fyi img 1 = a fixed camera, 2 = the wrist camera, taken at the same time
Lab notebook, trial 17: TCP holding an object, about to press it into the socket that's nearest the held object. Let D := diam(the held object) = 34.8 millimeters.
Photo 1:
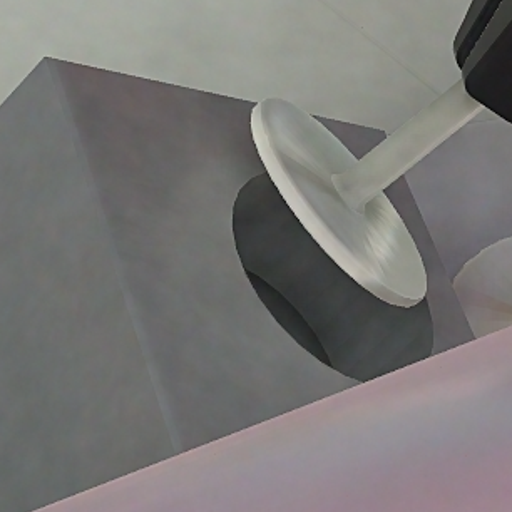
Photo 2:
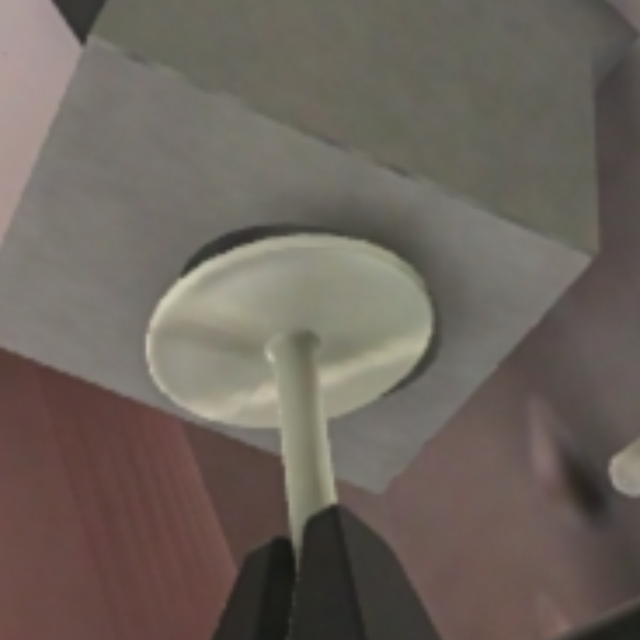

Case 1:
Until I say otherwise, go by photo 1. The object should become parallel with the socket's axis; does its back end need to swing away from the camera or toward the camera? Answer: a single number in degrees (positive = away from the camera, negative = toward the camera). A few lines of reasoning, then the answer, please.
If it were straight, the object would be seen about 58° from end-on
It's seen about 74° from end-on
Its back end leans 74 - 58 = 16° away from the camera, so its leading end points toward the camera
So: -16
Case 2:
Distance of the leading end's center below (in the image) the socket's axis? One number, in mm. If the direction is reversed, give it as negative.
-7.2
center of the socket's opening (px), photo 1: (334, 275)
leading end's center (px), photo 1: (333, 205)
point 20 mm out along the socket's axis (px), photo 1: (426, 191)
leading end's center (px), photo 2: (291, 328)
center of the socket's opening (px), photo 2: (308, 318)
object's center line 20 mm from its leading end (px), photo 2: (309, 482)
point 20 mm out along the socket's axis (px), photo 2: (278, 459)
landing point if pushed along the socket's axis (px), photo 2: (301, 281)
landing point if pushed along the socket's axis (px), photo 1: (301, 235)
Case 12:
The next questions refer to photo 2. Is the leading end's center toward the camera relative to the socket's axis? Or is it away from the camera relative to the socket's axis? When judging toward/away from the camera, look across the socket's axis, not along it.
toward
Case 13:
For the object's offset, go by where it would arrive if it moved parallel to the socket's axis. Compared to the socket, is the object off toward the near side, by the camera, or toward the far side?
Toward the near side, 7.0 mm.
